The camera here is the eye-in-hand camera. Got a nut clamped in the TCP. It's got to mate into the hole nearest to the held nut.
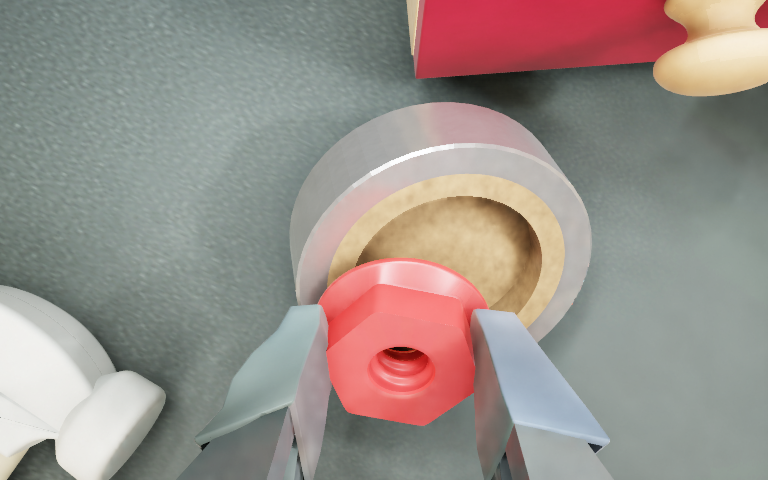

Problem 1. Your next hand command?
Swing the nut's rear end 12° right and 4° away from the camera, pivoting on its leading end. Move the nut 12.0 mm right and 2.3 mm towards the camera. Then guide it straight in.

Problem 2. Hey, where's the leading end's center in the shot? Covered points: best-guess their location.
(402, 327)

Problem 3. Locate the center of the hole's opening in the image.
(448, 279)

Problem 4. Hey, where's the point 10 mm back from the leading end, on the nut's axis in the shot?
(401, 362)

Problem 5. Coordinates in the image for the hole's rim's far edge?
(468, 344)

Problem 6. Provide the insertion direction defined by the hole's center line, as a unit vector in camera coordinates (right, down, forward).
[-0.18, -0.57, 0.80]

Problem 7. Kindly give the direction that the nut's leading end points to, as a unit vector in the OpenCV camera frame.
[0.04, -0.58, 0.81]

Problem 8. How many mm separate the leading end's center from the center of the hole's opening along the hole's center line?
6.6 mm

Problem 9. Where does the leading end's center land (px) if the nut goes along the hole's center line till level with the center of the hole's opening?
(396, 306)
